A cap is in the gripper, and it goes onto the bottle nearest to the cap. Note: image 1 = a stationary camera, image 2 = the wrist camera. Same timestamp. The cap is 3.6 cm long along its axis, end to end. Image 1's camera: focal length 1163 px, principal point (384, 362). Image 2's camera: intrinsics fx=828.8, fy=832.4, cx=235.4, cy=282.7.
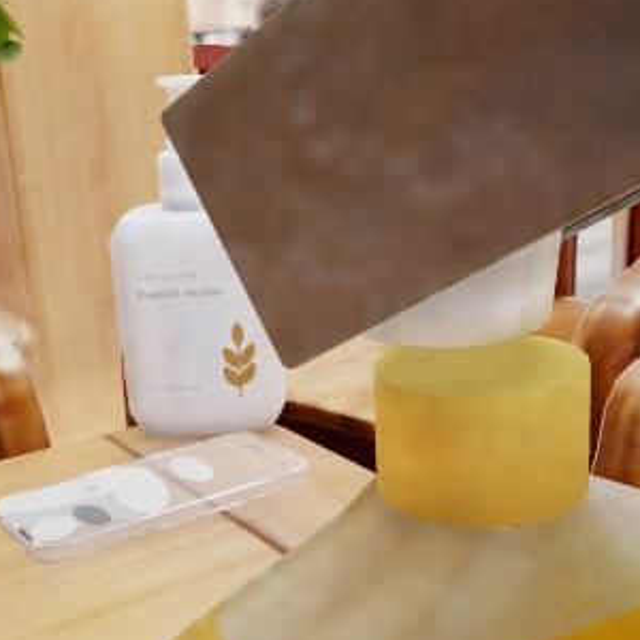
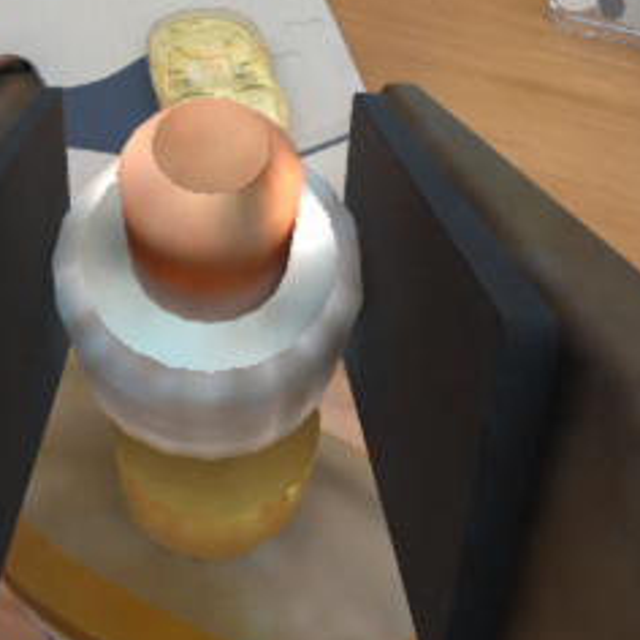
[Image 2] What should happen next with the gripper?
Swing the cap's rear end 7.8° to the far side, pivoting on its bottom. Move the cap 1.4 mm right and 7.6 mm to the near side. Then guide it straight on.
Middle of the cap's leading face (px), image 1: (418, 296)
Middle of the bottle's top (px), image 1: (481, 361)
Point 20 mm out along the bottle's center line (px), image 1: (478, 189)
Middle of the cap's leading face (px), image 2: (209, 329)
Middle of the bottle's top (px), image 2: (216, 415)
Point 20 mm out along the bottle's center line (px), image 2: (222, 327)
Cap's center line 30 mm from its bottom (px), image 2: (210, 187)
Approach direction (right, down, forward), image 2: [-0.05, 0.57, 0.82]
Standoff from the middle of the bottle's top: 7.1 mm
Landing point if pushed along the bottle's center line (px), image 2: (208, 359)
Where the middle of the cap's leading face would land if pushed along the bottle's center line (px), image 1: (420, 355)
